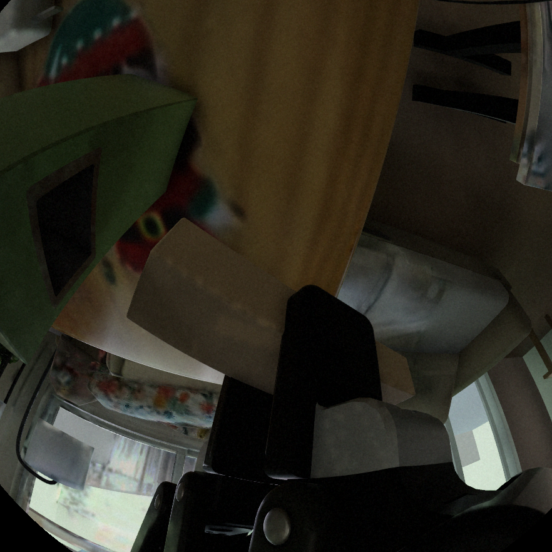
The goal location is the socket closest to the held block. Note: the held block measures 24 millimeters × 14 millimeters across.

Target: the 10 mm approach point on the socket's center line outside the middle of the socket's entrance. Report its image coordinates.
[105, 255]
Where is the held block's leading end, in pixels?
[150, 269]
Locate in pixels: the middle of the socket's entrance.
[69, 234]
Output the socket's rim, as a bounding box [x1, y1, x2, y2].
[35, 162, 94, 297]
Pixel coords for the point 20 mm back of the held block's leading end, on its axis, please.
[226, 317]
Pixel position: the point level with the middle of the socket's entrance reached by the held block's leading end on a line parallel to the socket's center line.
[86, 235]
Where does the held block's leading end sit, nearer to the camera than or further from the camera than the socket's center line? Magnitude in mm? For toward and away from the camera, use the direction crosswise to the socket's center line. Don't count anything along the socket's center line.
8 mm further
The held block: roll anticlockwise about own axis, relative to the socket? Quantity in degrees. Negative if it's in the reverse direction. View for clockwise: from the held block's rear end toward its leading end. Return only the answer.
-4
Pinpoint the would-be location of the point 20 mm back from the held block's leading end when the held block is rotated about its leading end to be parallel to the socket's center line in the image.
[232, 306]
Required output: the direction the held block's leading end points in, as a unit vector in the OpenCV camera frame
[-0.79, -0.55, -0.26]
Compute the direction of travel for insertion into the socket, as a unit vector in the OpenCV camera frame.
[-0.88, -0.42, -0.24]
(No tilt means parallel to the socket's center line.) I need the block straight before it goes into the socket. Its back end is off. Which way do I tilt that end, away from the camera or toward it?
Toward the camera.
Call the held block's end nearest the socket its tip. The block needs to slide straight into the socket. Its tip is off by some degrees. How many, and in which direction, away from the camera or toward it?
4 degrees, toward the camera.
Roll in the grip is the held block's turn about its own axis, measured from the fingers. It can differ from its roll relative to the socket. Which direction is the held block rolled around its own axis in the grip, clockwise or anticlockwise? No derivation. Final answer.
Clockwise
